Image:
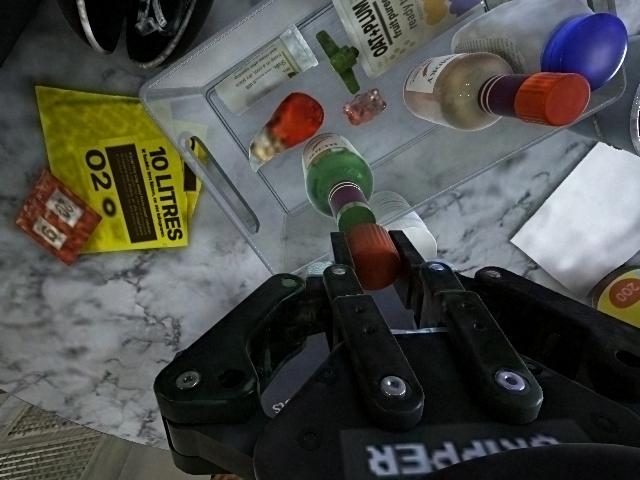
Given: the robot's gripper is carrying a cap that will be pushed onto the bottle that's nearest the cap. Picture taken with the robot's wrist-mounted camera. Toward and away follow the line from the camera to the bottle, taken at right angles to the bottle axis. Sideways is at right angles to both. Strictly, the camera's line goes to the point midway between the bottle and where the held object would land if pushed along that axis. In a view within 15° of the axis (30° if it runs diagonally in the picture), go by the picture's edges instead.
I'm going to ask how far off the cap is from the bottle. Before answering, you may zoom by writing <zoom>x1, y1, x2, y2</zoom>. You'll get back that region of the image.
<zoom>300, 180, 410, 290</zoom>
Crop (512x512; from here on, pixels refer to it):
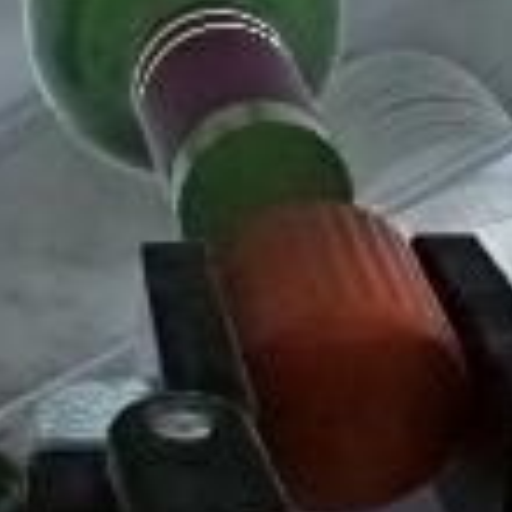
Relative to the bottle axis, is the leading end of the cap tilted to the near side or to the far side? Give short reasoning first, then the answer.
Leading end at (307, 303)
20 mm back along its center line: (345, 408)
If it were straight, that would be at (348, 397)
The difference has a component of 8.9 px to the far side
At about 9.2 px/mm, that's 8.9 / 9.2 = 1.0 mm
Its back end leans asin(1.0 / 20) = 3° that way, so its leading end points to the near side
=> near side
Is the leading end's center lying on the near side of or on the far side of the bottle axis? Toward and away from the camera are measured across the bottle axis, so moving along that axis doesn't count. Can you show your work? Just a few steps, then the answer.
Leading end at (307, 303), bottle at (265, 205)
Gap along the axis ≈ 22.2 mm
Pushed straight on, it lands at (271, 220)
Its miss has a component of 15.5 px to the far side
Scale that way ≈ 7.82 px/mm
Offset = 15.5 / 7.82 = 2.0 mm
=> far side
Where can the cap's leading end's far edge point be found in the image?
(346, 391)
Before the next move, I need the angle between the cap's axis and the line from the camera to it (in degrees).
31
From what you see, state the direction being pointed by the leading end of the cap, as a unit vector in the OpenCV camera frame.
[-0.06, -0.47, 0.88]
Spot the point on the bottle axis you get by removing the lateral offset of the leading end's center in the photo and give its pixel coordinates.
(301, 287)
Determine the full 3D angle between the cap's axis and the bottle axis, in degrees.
3
